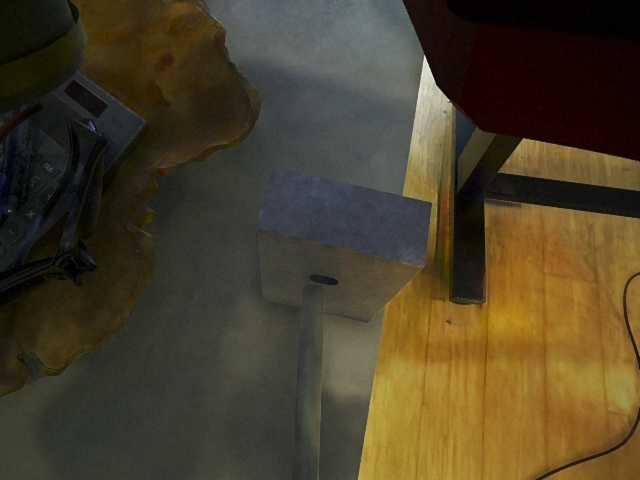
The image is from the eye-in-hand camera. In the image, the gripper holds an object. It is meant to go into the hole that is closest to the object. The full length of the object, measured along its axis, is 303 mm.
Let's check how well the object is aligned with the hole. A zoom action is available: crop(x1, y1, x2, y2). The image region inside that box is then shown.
crop(280, 250, 380, 350)
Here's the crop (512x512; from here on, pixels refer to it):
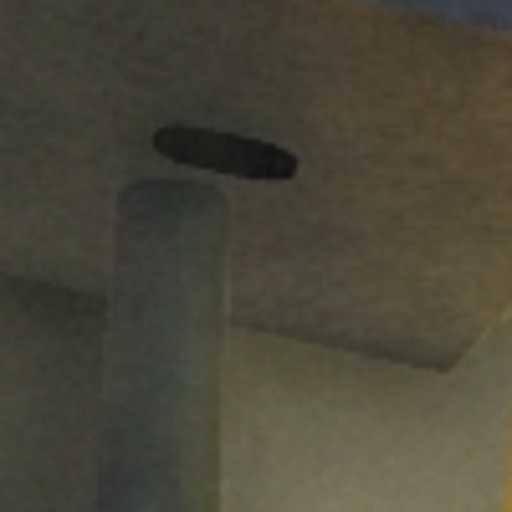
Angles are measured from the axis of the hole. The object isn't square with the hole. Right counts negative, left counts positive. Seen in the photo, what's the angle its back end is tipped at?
-8°
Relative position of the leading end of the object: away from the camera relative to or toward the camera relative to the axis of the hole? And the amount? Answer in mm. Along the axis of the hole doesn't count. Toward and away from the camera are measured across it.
0.0 mm
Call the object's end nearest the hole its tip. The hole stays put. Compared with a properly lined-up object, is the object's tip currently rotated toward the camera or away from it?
The tip is rotated 15° away from the camera.
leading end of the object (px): (172, 200)
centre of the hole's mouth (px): (225, 154)
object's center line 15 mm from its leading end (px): (165, 348)
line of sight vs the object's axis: 59°
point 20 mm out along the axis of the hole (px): (180, 365)
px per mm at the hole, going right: 10.9
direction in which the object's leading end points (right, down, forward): [0.03, -0.80, 0.61]
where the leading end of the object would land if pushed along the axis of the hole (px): (184, 145)
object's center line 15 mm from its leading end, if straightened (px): (137, 359)
